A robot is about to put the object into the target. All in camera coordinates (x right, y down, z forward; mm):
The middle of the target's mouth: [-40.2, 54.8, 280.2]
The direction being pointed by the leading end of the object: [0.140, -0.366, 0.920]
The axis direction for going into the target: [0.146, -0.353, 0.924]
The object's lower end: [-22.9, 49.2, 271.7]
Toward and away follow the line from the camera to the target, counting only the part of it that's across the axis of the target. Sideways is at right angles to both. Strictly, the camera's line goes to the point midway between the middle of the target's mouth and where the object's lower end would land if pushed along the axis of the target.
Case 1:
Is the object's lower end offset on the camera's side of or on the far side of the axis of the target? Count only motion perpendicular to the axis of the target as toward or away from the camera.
camera's side
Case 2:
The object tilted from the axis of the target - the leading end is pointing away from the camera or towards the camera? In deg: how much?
towards, 1°
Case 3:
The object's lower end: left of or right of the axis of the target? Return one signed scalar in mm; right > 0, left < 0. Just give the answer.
13.0
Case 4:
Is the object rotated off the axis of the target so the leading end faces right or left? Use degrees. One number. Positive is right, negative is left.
-1
